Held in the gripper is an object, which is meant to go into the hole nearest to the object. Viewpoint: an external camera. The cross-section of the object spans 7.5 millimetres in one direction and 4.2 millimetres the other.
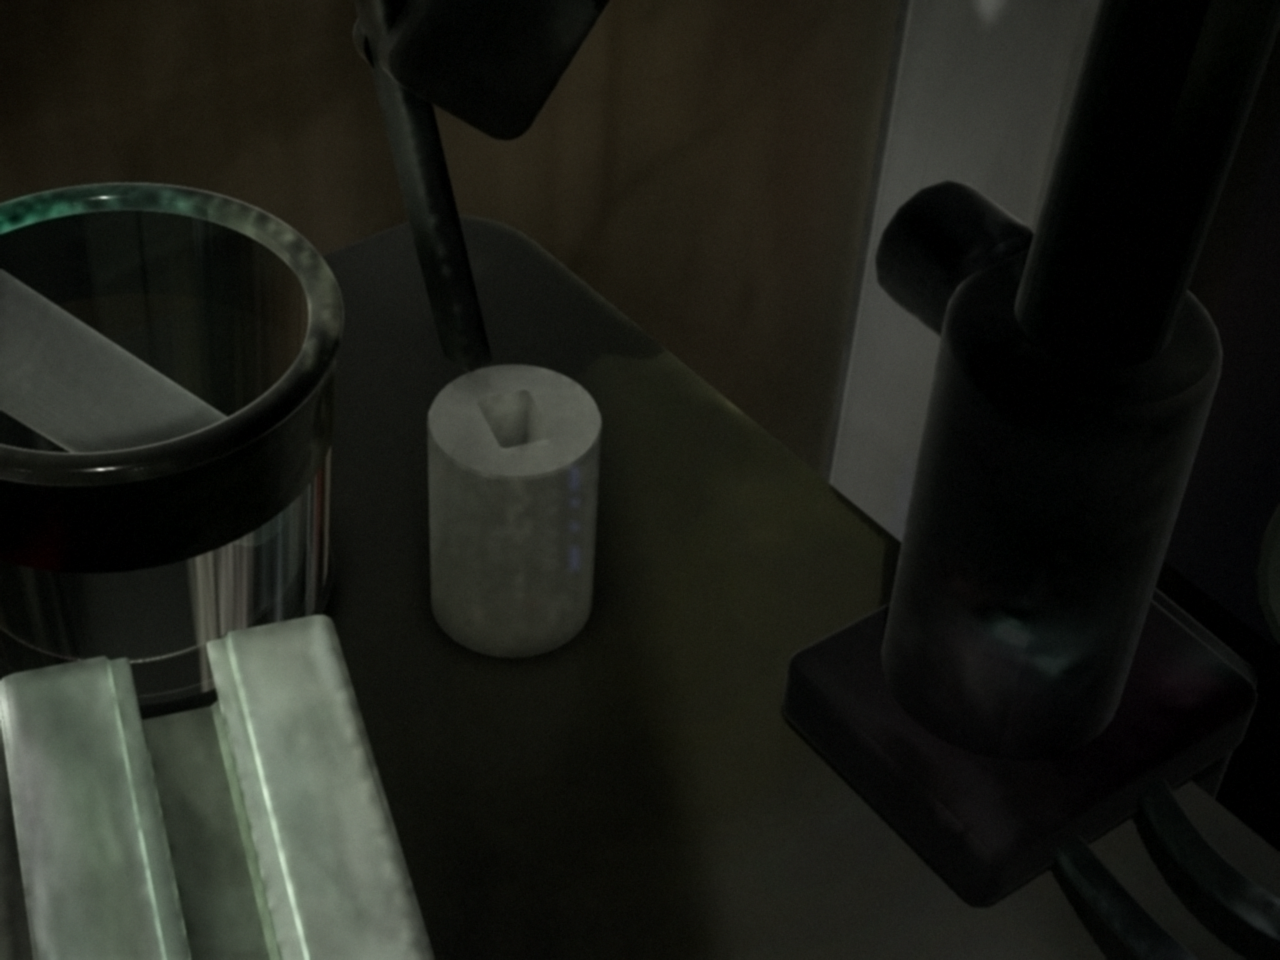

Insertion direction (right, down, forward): [-0.05, 0.74, 0.67]
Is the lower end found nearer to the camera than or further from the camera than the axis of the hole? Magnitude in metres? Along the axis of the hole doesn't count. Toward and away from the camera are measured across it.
0.0041 m further
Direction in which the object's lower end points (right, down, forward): [0.17, 0.83, 0.54]
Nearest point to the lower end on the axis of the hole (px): (515, 379)
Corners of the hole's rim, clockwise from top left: (475, 400), (527, 388), (554, 437), (501, 449)
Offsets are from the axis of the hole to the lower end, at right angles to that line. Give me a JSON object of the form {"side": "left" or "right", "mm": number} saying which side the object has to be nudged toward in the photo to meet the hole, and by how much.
{"side": "right", "mm": 6.6}
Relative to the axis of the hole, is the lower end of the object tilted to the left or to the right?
Right
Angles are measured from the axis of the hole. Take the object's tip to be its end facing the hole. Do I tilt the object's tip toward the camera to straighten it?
No.
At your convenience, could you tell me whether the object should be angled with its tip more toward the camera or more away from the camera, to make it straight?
Away
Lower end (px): (468, 360)
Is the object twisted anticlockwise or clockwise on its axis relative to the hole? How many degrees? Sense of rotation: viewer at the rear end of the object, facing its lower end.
14° anticlockwise
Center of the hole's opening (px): (514, 418)
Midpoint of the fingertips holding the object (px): (435, 96)
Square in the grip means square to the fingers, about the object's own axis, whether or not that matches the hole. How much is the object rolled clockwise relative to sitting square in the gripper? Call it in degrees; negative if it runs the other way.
-12
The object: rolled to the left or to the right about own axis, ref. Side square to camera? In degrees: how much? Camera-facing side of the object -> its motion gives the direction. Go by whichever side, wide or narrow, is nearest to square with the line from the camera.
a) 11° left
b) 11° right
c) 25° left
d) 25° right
d
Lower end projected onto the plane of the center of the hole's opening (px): (468, 399)
